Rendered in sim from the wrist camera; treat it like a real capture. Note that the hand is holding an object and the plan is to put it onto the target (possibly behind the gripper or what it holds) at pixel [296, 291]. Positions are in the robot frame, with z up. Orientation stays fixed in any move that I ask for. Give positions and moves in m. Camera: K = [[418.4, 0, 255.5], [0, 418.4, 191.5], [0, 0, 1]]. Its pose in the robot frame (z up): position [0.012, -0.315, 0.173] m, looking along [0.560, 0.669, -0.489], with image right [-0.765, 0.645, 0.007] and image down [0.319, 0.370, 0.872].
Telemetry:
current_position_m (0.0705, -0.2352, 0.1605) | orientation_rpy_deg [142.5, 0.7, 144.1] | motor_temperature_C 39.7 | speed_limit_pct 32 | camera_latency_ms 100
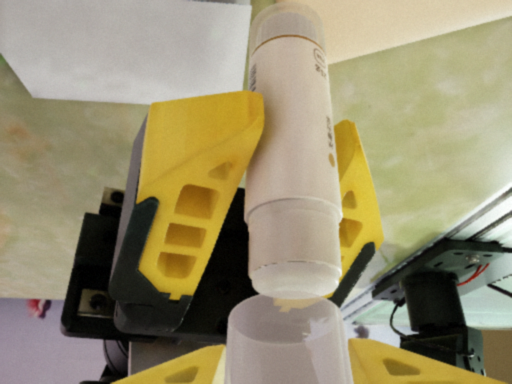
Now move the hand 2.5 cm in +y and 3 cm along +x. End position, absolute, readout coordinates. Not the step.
(0.1005, -0.2102, 0.1605)
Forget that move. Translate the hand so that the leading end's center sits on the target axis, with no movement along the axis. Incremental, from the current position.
(-0.0008, 0.0038, 0.0000)
